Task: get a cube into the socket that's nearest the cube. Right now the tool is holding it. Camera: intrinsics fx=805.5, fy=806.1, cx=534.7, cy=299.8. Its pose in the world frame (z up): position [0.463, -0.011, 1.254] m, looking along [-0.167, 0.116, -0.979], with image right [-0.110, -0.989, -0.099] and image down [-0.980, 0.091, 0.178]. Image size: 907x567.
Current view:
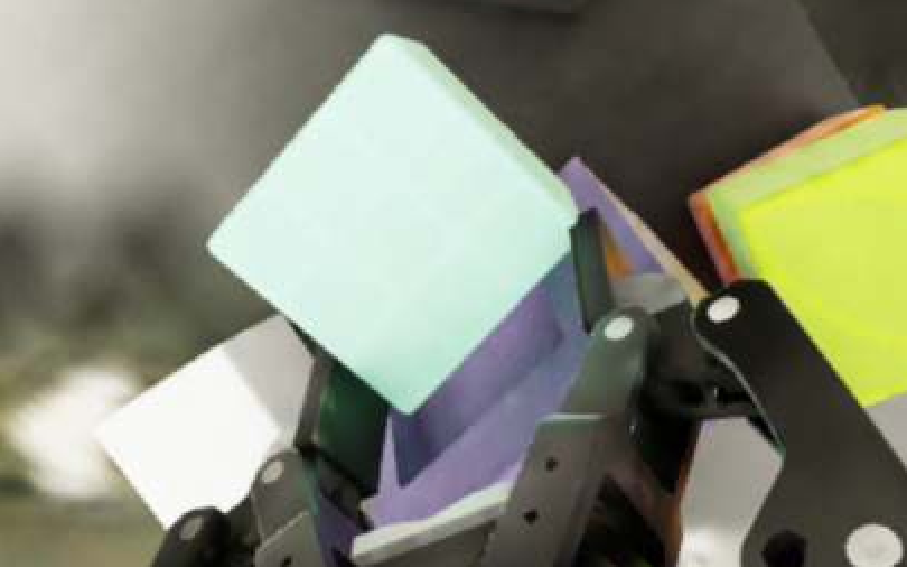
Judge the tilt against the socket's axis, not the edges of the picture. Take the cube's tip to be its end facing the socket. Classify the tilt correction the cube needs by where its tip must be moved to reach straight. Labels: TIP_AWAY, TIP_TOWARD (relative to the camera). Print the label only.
TIP_AWAY
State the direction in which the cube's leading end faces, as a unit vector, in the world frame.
[-0.75, -0.64, -0.16]
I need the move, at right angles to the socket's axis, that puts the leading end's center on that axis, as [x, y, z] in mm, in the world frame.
[-9.4, 23.9, -13.8]
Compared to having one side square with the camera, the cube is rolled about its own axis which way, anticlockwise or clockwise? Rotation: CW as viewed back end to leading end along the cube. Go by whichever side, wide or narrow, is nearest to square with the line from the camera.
clockwise
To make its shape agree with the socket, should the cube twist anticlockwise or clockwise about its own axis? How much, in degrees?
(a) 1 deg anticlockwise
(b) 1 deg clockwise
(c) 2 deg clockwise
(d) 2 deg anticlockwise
c
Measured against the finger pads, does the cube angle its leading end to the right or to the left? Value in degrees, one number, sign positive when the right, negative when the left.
19
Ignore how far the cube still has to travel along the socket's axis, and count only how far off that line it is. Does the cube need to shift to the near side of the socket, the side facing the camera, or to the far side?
far
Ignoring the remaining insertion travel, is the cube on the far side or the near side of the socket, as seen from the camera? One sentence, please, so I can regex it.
It is on the near side.
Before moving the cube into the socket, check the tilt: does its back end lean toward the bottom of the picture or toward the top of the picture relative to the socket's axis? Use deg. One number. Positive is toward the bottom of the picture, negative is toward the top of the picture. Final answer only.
-3
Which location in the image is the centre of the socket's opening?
[463, 356]
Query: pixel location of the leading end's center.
[499, 295]
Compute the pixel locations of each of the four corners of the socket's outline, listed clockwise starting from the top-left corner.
[384, 370], [519, 240], [567, 339], [399, 492]
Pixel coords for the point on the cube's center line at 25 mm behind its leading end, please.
[424, 229]
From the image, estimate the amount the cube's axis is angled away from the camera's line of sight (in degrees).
80
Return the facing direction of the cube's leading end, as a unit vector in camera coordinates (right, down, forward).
[0.73, 0.65, 0.20]
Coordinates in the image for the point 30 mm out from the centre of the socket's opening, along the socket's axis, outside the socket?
[384, 298]
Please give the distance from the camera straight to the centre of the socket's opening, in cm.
23.1 cm
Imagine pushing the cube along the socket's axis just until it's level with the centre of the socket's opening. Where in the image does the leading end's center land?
[538, 327]
